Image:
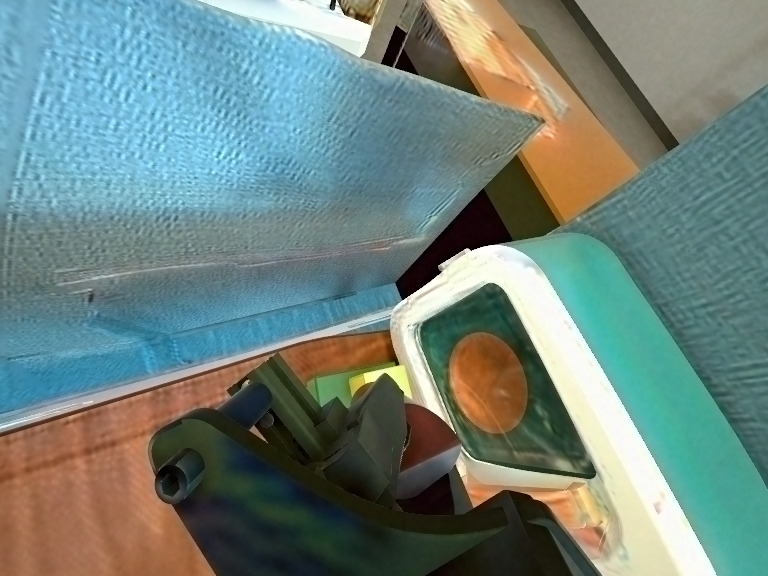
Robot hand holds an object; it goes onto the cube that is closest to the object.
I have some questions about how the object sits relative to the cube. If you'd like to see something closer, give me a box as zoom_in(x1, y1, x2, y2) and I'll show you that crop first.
zoom_in(240, 230, 520, 510)
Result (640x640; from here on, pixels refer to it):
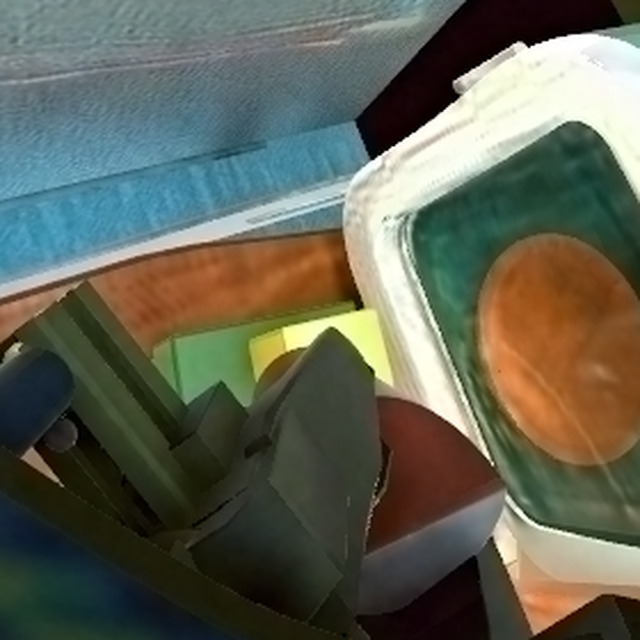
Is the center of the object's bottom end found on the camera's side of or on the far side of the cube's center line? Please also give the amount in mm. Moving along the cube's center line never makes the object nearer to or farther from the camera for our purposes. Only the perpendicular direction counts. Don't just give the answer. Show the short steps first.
Leading end at x=308, y=405, cube at x=343, y=373
Gap along the axis ≈ 13.2 mm
Pushed straight on, it lands at x=288, y=407
Its miss has a component of 58.2 px towards the camera
Scale that way ≈ 3.57 px/mm
Offset = 58.2 / 3.57 = 16.3 mm
Answer: camera's side, 16.3 mm
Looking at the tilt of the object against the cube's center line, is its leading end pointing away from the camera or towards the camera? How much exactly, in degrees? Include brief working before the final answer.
Leading end at x=308, y=405
50 mm back along its center line: x=359, y=467
If it were straight, that would be at x=416, y=397
The difference has a component of 59.7 px towards the camera
At about 5.24 px/mm, that's 59.7 / 5.24 = 11.4 mm
Its rear end leans asin(11.4 / 50) = 13° that way, so its leading end points away from the camera
Answer: away, 13 degrees
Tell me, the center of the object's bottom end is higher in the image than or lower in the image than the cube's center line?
lower
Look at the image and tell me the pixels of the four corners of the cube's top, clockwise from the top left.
x=280, y=327, x=376, y=305, x=404, y=418, x=305, y=449
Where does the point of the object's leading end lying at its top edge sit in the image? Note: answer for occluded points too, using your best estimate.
x=304, y=345
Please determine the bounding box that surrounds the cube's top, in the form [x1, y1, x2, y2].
[280, 305, 404, 449]
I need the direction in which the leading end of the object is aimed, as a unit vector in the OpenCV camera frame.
[-0.20, 0.19, 0.96]
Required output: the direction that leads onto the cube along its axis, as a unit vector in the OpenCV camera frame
[-0.40, 0.37, 0.84]
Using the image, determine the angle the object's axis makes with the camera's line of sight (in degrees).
15 degrees
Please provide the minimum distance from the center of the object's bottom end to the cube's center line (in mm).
17.6 mm
